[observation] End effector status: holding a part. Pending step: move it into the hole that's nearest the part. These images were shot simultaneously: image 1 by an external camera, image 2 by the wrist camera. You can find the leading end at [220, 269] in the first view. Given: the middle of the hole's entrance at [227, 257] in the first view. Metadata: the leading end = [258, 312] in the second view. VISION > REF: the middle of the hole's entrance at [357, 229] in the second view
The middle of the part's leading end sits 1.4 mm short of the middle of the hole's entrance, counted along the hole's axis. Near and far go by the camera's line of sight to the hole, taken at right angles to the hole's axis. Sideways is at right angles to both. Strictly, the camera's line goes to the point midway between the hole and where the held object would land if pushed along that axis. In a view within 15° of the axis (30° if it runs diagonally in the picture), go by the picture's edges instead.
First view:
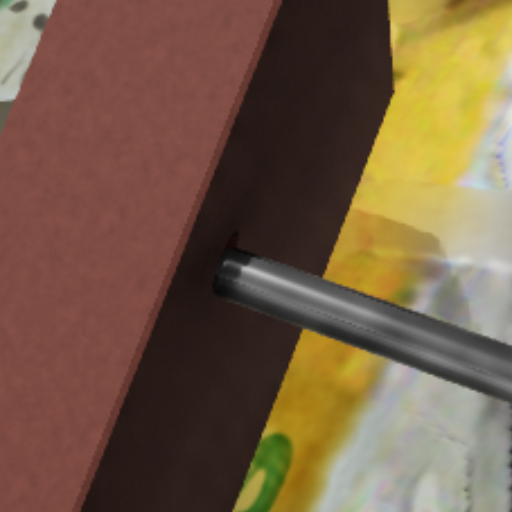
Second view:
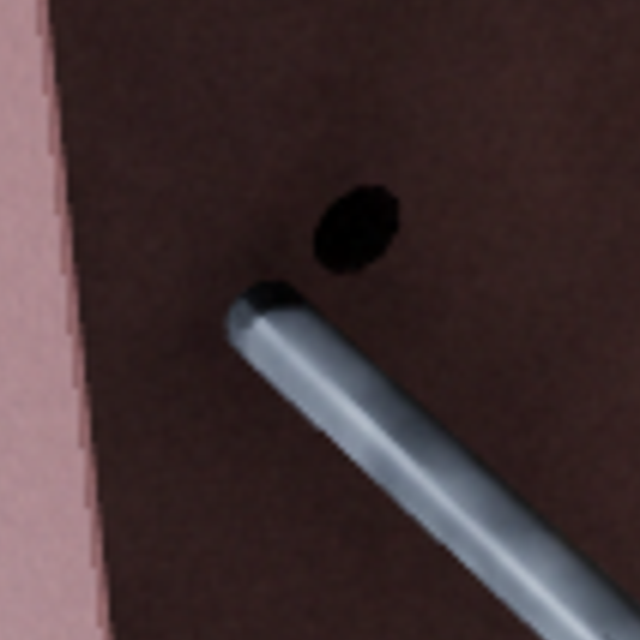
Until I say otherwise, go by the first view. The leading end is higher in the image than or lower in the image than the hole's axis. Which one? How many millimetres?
1.4 mm lower
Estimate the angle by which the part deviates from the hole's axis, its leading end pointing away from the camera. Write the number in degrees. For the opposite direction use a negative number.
0
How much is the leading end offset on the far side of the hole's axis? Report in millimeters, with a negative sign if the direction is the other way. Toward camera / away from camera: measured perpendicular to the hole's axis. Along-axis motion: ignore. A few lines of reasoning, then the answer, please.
The first view: leading end at [220, 269], hole at [227, 257]
The second view: leading end at [258, 312], hole at [357, 229]
Let g be the gap along the axis, d the offset away from the first view's camera, and s the offset downward in the first view
s ≈ 1.4 mm
In the first view it looks -0.2 mm out along the axis: 0.98 g + 0.21 d = -0.2
In the second view it looks 7.5 mm across the axis (down is positive): -0.86 d + 0.51 s = 7.5
Solving: g = 1.5 mm, d = -7.9 mm
Answer: -7.9
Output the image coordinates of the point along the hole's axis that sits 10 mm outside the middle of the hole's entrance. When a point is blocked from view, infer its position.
[316, 290]
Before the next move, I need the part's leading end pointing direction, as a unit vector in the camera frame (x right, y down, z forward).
[-0.92, -0.33, 0.19]
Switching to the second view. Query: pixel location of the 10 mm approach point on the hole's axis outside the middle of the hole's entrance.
[448, 311]
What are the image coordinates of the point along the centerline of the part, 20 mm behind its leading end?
[442, 481]
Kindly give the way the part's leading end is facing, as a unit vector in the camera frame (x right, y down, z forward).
[-0.62, -0.52, 0.59]
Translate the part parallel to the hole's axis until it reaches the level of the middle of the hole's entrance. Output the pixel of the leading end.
[246, 300]
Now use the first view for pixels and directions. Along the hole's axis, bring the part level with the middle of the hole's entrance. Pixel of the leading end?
[206, 264]
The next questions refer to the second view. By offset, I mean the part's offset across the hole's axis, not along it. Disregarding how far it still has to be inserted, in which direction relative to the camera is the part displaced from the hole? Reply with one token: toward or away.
toward
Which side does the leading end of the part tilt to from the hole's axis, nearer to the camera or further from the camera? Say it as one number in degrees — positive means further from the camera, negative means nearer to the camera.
1
